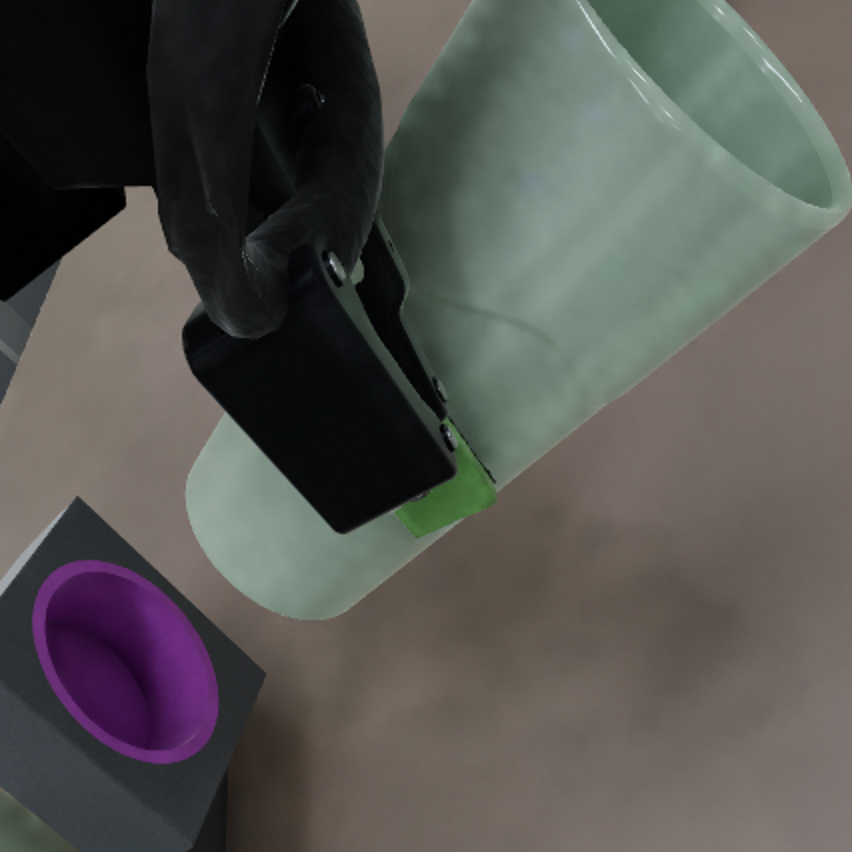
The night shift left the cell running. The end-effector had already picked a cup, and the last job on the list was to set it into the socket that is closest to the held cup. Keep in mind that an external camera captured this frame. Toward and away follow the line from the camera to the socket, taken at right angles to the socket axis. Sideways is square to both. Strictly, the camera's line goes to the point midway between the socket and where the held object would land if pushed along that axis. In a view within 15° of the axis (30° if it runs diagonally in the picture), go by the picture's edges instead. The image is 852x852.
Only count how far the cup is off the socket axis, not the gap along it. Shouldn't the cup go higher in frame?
No

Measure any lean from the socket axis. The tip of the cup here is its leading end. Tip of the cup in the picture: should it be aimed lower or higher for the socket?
higher

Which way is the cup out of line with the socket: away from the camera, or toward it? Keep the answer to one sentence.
It is out of line away from the camera.

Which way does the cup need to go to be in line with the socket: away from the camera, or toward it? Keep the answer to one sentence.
It needs to go toward the camera.

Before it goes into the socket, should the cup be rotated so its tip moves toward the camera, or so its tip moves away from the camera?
It should be rotated so its tip moves toward the camera.

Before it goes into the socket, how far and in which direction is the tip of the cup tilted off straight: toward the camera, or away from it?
7° away from the camera
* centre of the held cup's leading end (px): [274, 533]
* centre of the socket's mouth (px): [131, 659]
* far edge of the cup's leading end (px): [321, 493]
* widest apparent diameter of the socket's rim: 203 px
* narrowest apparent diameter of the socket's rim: 132 px
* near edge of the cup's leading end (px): [221, 578]
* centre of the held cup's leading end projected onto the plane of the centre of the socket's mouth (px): [135, 647]
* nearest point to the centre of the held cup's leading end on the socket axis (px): [271, 545]
